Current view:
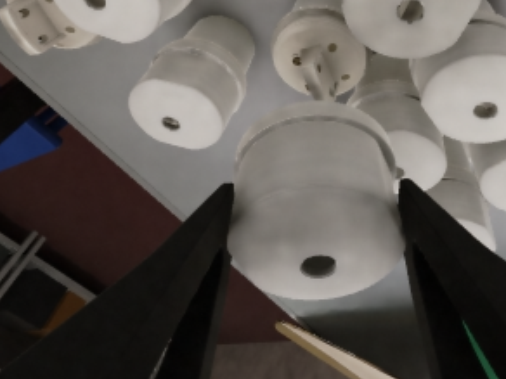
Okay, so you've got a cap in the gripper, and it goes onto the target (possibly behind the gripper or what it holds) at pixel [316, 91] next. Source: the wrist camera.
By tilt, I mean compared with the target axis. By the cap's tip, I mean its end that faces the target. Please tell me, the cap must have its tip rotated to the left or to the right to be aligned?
To the right.
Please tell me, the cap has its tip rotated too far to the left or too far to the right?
Too far to the left.
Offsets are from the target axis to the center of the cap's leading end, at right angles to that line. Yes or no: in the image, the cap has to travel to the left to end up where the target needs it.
Yes
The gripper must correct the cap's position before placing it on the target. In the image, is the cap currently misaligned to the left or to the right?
To the right
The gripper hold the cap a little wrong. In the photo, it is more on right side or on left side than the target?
Right side
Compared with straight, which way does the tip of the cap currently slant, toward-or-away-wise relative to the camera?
Away from the camera
